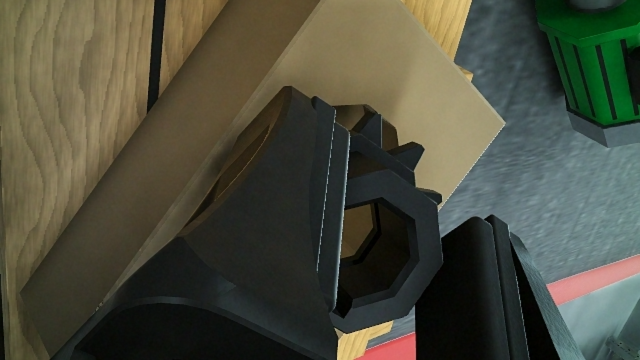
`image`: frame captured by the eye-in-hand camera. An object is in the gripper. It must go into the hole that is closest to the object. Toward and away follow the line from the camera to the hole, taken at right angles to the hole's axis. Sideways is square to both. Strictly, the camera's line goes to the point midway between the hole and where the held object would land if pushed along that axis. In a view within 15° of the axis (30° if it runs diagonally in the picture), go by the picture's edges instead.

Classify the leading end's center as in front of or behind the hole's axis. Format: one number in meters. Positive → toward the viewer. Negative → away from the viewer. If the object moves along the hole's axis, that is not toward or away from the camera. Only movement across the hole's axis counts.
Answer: 0.0117

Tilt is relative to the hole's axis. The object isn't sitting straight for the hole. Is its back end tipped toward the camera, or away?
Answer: Toward

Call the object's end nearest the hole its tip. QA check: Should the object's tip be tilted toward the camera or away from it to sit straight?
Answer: The tip should be tilted 27° toward the camera.

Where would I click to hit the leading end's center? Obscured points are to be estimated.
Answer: (330, 219)

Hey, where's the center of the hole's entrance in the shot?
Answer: (316, 204)

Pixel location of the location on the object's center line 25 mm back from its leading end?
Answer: (365, 252)

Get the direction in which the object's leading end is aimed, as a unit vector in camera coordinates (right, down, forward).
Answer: [-0.30, -0.23, 0.93]

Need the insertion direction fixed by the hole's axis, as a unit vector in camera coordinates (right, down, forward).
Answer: [-0.58, -0.50, 0.65]

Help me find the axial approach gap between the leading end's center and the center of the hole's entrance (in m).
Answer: 0.0162 m

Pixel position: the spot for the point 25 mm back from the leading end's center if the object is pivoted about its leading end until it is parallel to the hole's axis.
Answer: (394, 277)

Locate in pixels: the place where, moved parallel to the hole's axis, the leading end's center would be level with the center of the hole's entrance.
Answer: (295, 187)

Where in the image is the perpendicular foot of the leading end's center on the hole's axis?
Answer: (351, 235)
